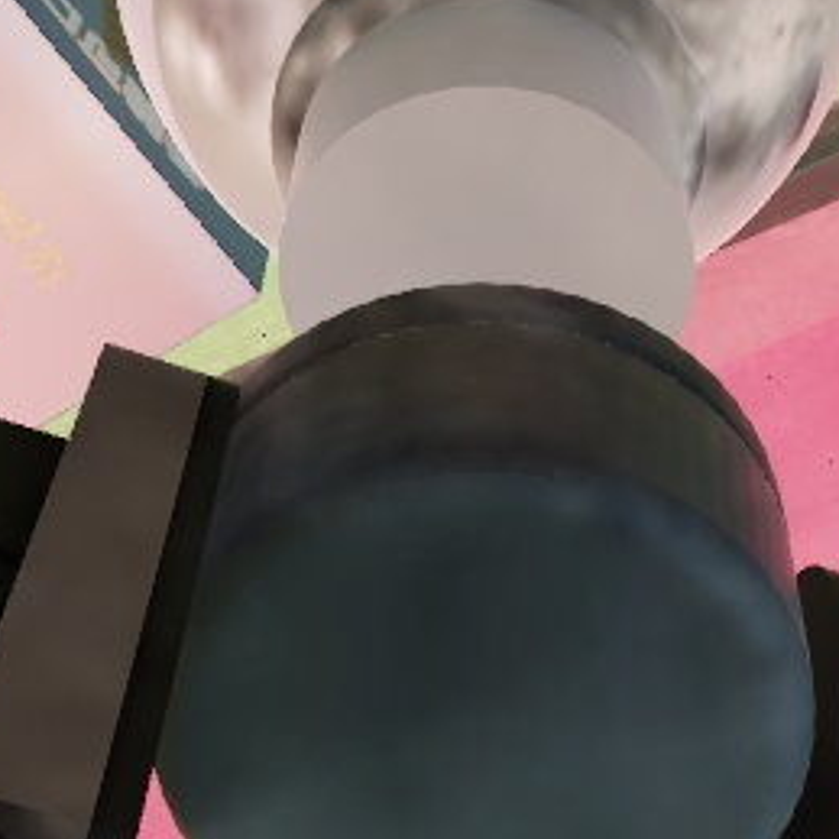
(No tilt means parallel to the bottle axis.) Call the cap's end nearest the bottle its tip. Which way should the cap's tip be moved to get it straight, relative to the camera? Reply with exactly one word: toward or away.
toward
